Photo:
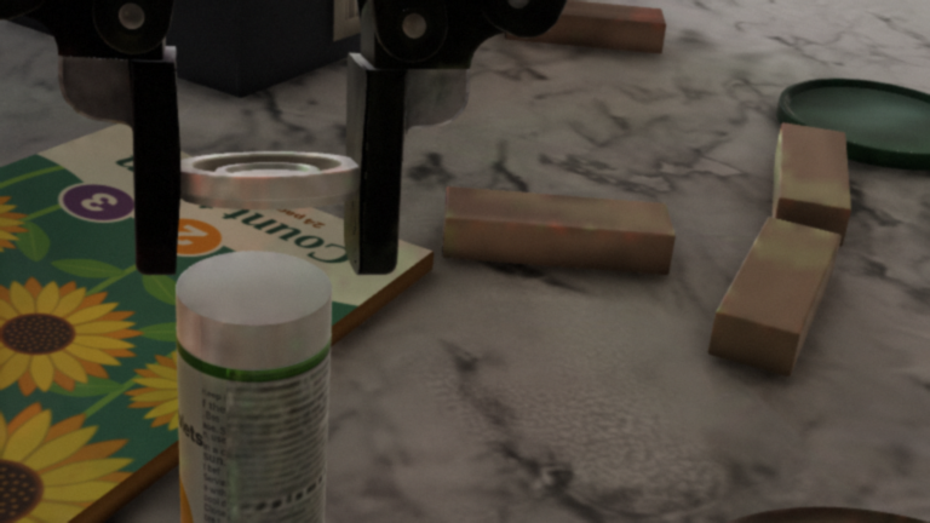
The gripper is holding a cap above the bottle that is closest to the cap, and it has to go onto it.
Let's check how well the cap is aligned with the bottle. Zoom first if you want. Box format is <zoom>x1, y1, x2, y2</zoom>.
<zoom>100, 60, 480, 440</zoom>
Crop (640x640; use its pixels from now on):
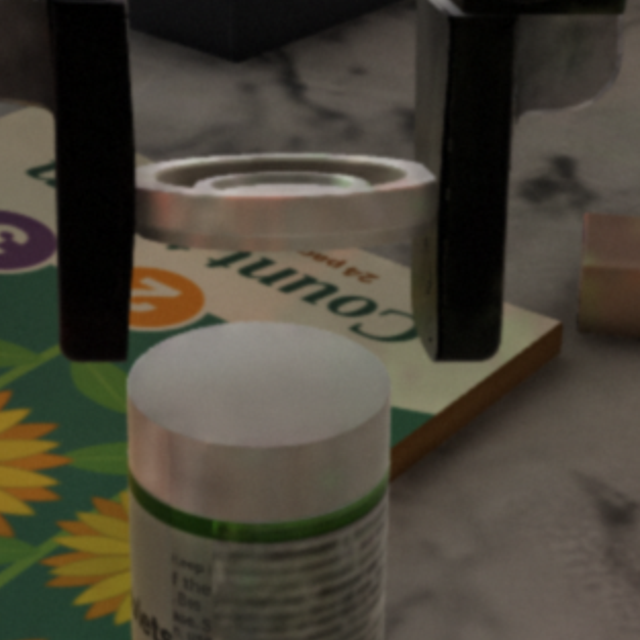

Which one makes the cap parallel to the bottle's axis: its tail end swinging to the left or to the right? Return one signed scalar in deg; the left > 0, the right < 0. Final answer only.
-2

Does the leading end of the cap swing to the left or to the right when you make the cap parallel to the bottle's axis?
left

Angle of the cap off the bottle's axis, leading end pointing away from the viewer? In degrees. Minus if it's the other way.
-16

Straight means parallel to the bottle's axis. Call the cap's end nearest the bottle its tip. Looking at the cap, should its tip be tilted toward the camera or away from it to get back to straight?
away
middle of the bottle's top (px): (260, 380)
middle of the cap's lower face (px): (283, 227)
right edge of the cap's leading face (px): (432, 226)
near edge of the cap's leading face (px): (281, 253)
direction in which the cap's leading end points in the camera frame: [-0.01, 0.98, 0.21]
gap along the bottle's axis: 1.98 cm
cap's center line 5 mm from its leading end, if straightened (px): (283, 184)
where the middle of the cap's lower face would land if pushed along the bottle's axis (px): (280, 390)
